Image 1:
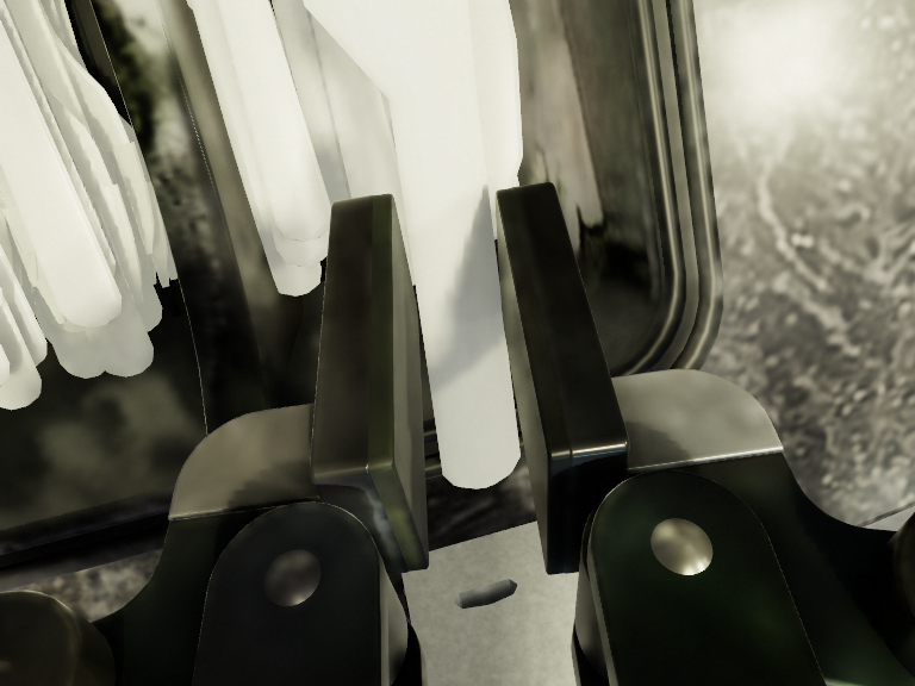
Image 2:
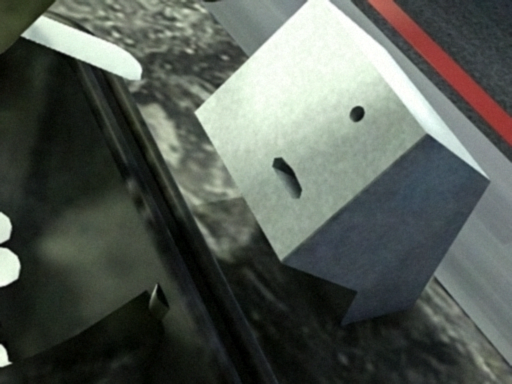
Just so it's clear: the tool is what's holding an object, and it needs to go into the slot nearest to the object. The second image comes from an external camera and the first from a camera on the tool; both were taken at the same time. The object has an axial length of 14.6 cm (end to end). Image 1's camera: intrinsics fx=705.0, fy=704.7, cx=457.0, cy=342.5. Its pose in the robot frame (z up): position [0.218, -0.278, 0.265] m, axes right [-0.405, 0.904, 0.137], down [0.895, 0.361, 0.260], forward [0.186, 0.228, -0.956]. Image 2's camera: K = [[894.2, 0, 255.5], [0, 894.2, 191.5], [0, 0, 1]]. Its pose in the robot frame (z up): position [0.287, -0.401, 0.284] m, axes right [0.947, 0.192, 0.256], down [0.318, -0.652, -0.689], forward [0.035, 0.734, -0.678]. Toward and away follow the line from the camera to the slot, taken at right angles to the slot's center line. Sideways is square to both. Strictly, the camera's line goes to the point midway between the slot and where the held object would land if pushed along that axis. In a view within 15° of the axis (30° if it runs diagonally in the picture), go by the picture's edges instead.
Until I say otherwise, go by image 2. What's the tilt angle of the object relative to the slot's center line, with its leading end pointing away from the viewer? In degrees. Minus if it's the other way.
-4
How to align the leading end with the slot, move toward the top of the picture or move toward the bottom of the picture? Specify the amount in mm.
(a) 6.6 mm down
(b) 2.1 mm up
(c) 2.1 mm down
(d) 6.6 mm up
a
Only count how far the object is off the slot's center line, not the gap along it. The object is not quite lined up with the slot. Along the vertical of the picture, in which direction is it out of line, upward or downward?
Upward
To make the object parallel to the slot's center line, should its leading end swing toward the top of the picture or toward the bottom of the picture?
down
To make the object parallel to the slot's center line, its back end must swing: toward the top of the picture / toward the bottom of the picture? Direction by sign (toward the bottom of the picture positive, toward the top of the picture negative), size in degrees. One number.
-7
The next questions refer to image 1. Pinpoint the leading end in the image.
(485, 483)
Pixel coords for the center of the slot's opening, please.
(486, 595)
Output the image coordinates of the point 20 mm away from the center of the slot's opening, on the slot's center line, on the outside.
(478, 564)
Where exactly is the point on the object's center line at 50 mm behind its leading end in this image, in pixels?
(443, 240)
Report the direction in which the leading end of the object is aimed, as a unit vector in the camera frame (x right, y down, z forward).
[0.13, 0.72, 0.68]
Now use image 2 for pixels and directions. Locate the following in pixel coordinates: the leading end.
(138, 67)
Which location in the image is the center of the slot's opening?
(287, 176)
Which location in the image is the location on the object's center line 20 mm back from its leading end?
(66, 39)
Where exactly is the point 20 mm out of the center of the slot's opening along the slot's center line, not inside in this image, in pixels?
(247, 156)
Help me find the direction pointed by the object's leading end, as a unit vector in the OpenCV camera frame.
[0.67, 0.19, 0.72]
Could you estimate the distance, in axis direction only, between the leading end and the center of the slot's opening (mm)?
66.1 mm
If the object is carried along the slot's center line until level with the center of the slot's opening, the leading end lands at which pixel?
(294, 154)
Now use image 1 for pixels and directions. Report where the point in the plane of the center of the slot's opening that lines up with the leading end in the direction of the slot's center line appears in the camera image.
(509, 611)
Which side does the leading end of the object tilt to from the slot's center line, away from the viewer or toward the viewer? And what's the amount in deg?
toward, 8°
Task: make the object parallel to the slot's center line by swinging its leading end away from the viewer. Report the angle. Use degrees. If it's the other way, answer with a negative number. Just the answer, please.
8
